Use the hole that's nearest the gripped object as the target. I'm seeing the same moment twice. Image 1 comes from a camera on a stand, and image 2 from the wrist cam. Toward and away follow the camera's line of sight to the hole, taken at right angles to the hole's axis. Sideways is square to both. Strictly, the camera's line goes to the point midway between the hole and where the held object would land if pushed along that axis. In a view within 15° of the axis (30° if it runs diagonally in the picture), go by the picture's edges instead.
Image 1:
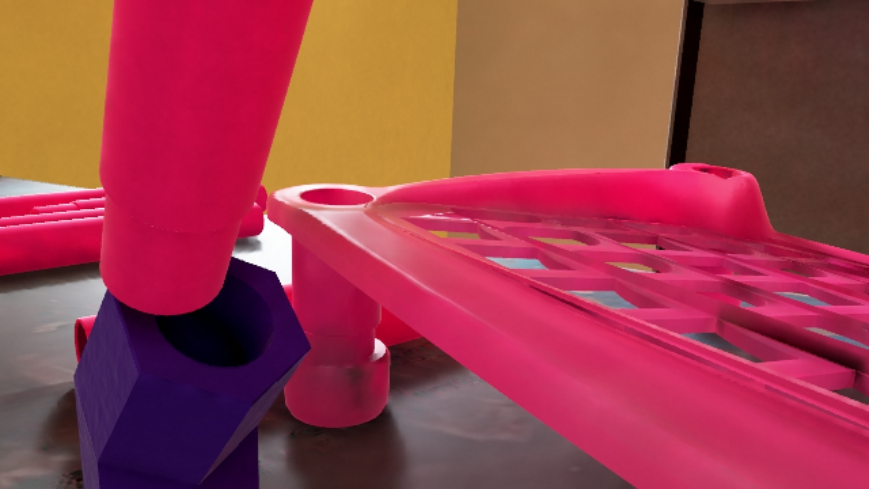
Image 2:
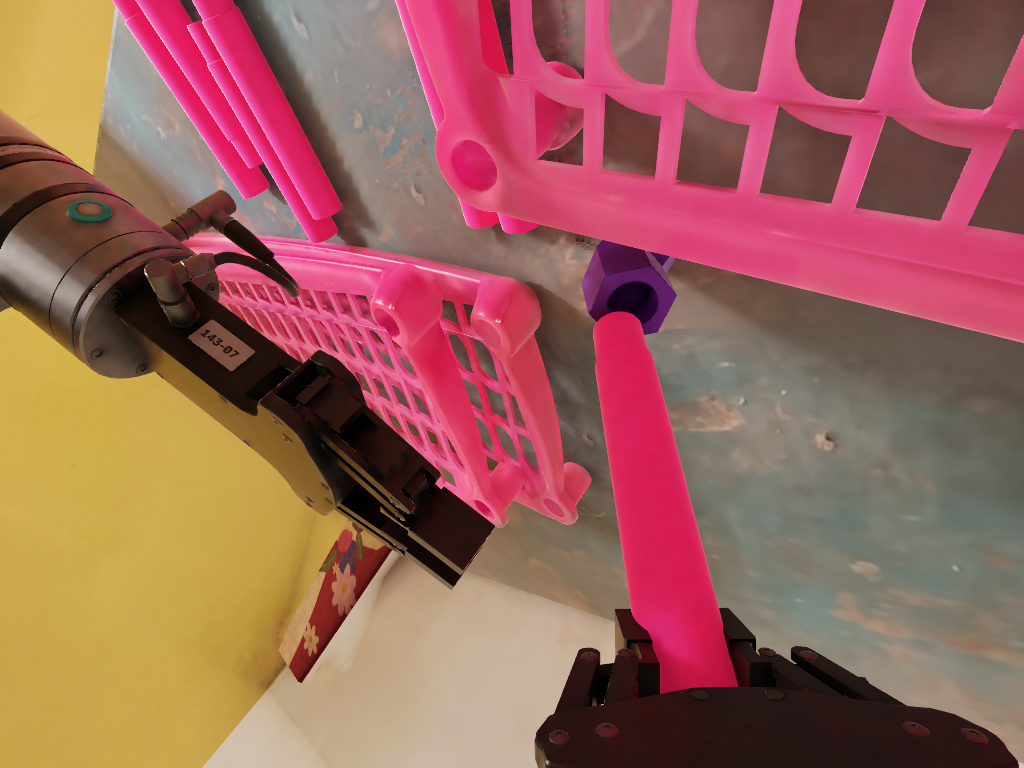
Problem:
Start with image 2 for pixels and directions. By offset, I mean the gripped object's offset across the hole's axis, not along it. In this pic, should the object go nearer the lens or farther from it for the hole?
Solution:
Nearer

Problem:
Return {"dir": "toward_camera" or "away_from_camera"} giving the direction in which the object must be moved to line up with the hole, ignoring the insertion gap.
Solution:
{"dir": "toward_camera"}

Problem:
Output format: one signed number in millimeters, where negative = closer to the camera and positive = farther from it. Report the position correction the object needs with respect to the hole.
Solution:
-7.5

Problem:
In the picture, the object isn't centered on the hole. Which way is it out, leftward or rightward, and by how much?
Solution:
Leftward, 10.4 mm

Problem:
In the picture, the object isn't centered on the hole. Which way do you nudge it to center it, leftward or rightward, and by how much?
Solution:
Rightward, 10.4 mm

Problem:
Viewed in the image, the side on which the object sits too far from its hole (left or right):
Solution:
Left

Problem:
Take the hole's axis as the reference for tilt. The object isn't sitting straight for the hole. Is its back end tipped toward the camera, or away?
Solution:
Away

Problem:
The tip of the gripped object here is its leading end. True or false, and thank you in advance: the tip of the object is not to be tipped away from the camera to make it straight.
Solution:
False

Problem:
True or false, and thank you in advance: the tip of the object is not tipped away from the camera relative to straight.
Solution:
True

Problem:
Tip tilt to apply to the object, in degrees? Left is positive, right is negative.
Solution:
+4°

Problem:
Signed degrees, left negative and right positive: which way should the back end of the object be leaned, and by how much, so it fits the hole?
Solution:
+4°
